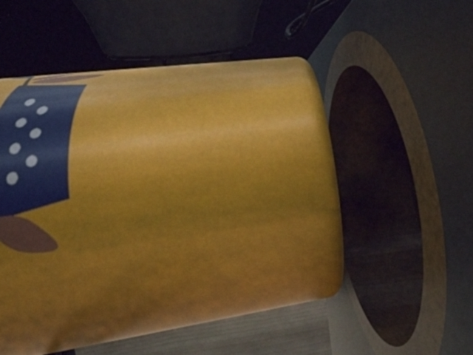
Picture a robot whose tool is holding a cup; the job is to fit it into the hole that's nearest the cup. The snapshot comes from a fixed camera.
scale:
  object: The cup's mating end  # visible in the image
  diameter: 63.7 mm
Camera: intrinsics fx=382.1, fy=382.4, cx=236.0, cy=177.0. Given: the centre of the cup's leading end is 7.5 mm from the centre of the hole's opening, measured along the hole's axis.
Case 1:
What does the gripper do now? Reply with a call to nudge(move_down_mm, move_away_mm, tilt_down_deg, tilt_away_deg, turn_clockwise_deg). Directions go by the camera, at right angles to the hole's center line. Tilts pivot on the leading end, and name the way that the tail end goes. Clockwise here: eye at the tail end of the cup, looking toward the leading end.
nudge(8.0, -4.1, 0, -5, 0)
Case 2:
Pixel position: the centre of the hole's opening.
[360, 202]
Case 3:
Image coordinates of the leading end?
[321, 175]
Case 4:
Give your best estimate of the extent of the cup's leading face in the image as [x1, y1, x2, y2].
[305, 58, 346, 293]
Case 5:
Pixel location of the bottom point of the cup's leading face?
[338, 289]
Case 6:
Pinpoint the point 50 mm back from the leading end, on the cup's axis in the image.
[135, 200]
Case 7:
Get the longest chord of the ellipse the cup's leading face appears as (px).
237 px
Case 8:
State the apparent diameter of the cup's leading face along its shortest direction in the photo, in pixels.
25 px
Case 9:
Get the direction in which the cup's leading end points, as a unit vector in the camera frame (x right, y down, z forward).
[0.98, -0.14, -0.12]
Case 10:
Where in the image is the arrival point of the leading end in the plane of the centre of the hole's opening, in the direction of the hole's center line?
[351, 171]
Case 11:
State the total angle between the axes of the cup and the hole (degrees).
5°
